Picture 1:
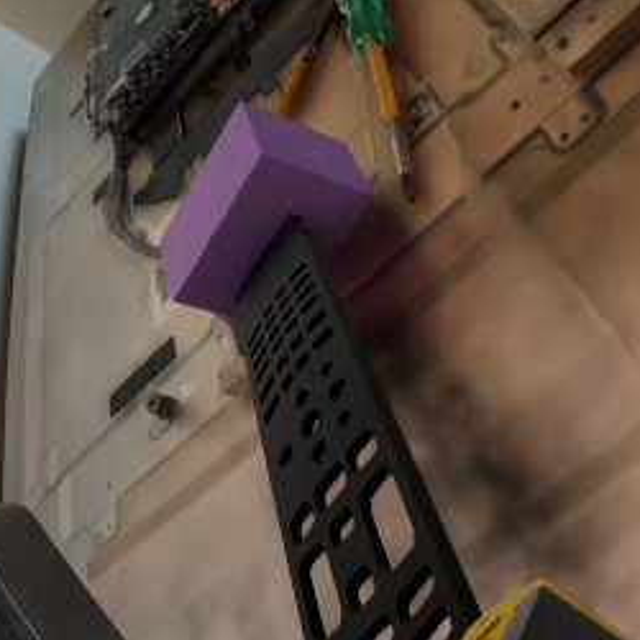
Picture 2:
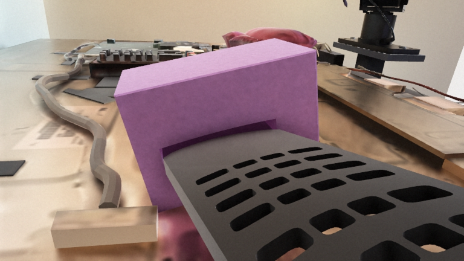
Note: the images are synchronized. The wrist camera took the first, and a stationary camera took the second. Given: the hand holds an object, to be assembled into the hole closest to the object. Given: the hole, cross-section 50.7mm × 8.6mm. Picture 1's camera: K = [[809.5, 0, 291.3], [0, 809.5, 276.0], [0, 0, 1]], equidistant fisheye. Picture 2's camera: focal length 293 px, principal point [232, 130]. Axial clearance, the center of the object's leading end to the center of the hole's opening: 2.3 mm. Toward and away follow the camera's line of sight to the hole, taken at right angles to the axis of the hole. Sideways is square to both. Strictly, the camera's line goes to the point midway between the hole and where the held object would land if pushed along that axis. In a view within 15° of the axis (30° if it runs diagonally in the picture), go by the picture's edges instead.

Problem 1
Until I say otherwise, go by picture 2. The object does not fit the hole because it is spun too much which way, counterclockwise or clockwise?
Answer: clockwise
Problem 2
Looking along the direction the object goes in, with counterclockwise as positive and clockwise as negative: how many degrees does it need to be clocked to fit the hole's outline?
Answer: 5°
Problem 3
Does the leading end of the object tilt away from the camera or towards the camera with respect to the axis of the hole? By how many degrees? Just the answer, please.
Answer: 8° away
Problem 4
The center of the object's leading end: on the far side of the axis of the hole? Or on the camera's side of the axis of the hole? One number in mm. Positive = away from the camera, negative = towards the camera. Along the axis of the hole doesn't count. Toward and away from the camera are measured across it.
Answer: 1
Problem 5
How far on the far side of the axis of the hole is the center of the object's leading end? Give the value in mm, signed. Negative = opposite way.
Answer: 1
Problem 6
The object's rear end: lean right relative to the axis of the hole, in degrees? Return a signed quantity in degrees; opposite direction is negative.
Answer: 12
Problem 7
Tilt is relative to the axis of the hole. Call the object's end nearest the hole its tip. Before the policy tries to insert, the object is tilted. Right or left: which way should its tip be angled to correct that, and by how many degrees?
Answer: Right, 12 degrees
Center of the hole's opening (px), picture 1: [267, 259]
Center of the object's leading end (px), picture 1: [269, 265]
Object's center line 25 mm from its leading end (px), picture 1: [277, 292]
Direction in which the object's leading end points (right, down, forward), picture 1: [-0.16, -0.44, 0.88]
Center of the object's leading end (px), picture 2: [219, 145]
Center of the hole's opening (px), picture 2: [220, 140]
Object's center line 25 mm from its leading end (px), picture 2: [245, 161]
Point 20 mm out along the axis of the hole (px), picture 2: [233, 163]
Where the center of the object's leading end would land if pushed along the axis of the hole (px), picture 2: [218, 143]
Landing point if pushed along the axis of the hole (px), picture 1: [268, 262]
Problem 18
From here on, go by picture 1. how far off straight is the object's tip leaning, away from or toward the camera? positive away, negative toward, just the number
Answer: +14°
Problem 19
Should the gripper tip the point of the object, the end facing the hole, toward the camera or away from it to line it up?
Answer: Toward the camera
